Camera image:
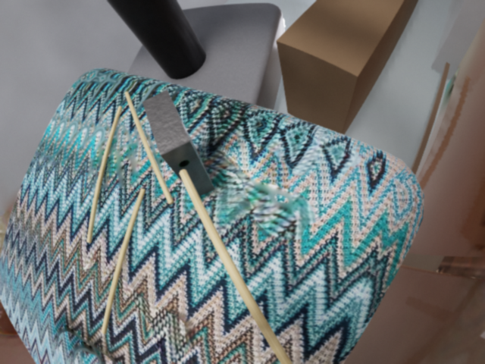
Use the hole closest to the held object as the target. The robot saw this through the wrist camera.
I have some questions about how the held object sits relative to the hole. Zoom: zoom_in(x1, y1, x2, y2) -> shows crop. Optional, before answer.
zoom_in(140, 130, 240, 230)
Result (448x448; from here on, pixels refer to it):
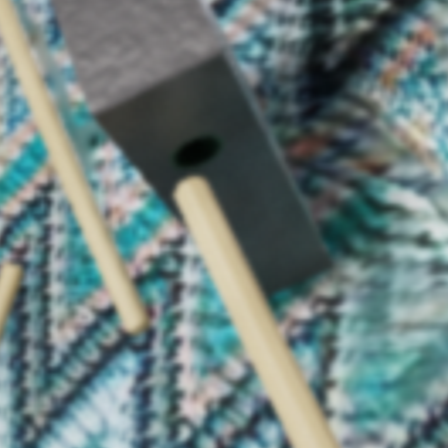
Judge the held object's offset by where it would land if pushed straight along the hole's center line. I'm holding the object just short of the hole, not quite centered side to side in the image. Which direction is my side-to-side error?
Leftward.
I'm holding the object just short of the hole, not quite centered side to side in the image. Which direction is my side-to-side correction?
Rightward.
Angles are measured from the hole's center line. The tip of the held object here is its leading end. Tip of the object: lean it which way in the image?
Right
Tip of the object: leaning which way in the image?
Left
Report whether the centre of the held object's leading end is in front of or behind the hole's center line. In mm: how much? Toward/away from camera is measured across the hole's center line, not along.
2 mm in front
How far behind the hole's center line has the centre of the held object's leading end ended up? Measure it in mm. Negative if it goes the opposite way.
-2
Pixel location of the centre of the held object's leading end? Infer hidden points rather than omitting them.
(188, 183)
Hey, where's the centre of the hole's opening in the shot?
(197, 152)
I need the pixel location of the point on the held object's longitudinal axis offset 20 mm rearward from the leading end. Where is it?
(237, 287)
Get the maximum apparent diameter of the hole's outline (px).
50
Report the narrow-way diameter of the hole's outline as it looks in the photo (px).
24
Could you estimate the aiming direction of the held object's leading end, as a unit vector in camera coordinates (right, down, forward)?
[-0.47, -0.83, 0.30]
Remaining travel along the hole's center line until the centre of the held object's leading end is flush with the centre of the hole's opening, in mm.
6 mm
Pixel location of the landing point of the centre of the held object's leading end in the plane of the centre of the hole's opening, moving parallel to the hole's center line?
(176, 154)
